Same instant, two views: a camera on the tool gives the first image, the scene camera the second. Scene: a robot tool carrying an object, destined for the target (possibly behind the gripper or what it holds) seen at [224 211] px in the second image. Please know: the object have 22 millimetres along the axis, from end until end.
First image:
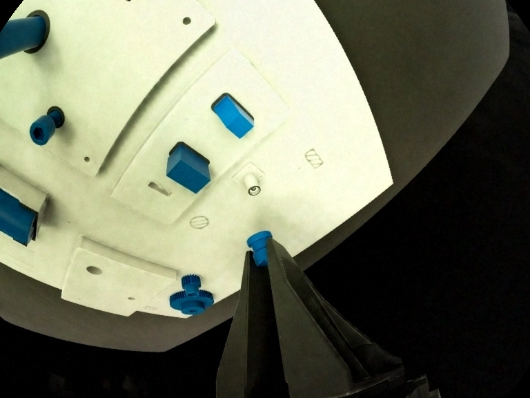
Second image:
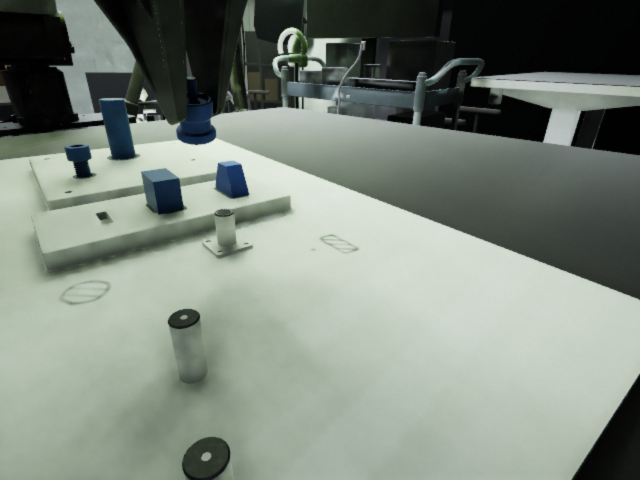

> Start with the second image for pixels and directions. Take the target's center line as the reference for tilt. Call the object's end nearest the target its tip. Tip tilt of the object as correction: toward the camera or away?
As correction, the tip should be tilted 15° toward the camera.
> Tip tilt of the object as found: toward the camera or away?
As found, the tip is tilted 15° away from the camera.
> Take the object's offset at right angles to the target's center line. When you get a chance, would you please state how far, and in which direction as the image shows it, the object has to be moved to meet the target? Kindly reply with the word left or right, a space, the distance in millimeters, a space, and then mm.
right 7.4 mm
